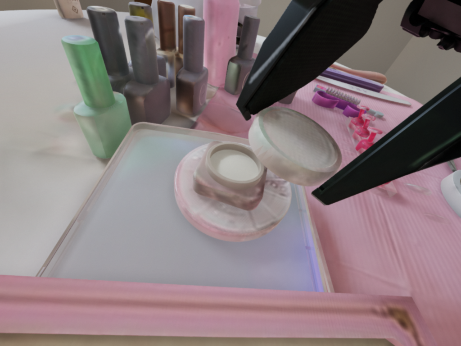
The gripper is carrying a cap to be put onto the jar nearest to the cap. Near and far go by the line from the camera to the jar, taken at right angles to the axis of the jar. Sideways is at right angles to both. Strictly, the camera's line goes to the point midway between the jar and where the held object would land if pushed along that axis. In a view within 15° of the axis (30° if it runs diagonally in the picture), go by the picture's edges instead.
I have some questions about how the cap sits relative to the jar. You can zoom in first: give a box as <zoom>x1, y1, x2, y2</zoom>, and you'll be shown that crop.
<zoom>160, 90, 410, 340</zoom>
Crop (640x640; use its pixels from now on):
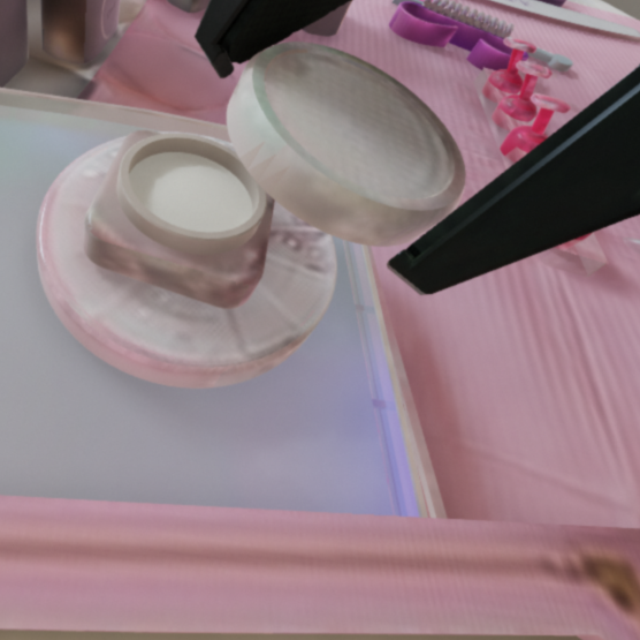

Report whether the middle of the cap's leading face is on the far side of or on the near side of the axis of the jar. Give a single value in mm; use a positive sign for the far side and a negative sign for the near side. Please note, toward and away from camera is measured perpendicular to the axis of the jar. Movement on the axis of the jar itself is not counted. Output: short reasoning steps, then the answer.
Bottom at [331, 151], jar at [193, 180]
Gap along the axis ≈ 17.6 mm
Pushed straight on, it lands at [287, 233]
Its miss has a component of 14.3 px to the near side
Scale that way ≈ 4.18 px/mm
Offset = 14.3 / 4.18 = 3.4 mm
Answer: -3.4

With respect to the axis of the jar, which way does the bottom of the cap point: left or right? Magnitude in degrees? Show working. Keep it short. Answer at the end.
Bottom at [331, 151]
10 mm back along its center line: [376, 95]
If it were straight, that would be at [365, 89]
The difference has a component of 12.1 px right
At about 8.5 px/mm, that's 12.1 / 8.5 = 1.4 mm
Its upper end leans asin(1.4 / 10) = 8° that way, so its bottom points left
Answer: 8° left

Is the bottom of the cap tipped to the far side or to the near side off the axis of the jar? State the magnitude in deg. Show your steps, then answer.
Bottom at [331, 151]
10 mm back along its center line: [376, 95]
If it were straight, that would be at [365, 89]
The difference has a component of 1.0 px to the near side
At about 4.09 px/mm, that's 1.0 / 4.09 = 0.2 mm
Its upper end leans asin(0.2 / 10) = 1° that way, so its bottom points to the far side
Answer: 1° to the far side
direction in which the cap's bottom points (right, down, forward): [-0.30, 0.59, 0.75]
